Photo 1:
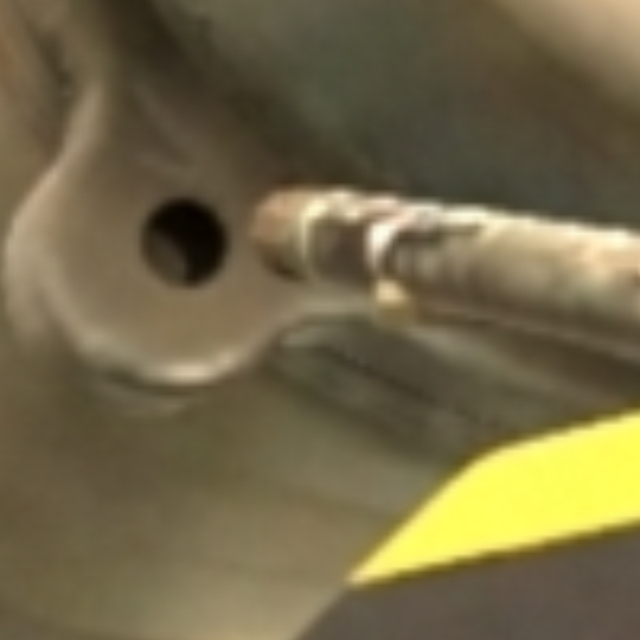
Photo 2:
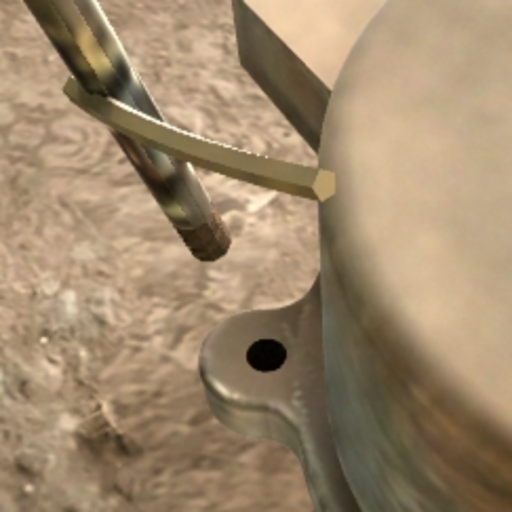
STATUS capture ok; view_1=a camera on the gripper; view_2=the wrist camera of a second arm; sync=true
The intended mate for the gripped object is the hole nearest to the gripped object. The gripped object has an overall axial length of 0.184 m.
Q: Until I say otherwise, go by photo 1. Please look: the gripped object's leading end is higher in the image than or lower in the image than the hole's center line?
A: Lower

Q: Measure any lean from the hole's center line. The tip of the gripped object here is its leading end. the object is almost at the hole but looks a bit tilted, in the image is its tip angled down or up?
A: its tip is angled up.

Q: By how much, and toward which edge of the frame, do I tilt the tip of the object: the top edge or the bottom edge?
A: 13° toward the bottom edge
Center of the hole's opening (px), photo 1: [184, 243]
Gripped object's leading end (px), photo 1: [292, 233]
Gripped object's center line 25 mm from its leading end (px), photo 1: [415, 254]
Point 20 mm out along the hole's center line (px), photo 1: [274, 181]
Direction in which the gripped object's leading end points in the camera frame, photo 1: [-0.36, -0.02, 0.93]
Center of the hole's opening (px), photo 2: [266, 355]
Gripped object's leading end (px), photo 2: [212, 245]
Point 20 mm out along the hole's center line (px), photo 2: [252, 267]
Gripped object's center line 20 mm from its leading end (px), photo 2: [148, 142]
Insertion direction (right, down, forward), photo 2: [-0.04, 0.46, 0.89]
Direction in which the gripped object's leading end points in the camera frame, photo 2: [0.15, 0.33, 0.93]
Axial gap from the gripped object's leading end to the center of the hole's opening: 27.0 mm
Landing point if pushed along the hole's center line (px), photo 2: [237, 368]
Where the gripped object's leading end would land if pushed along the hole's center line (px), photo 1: [169, 313]

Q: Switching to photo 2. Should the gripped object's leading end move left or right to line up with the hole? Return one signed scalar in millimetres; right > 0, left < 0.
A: 4.5

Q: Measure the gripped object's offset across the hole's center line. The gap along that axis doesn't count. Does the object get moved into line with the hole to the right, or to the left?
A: right

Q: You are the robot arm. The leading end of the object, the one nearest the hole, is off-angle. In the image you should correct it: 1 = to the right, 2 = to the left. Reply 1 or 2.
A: 2
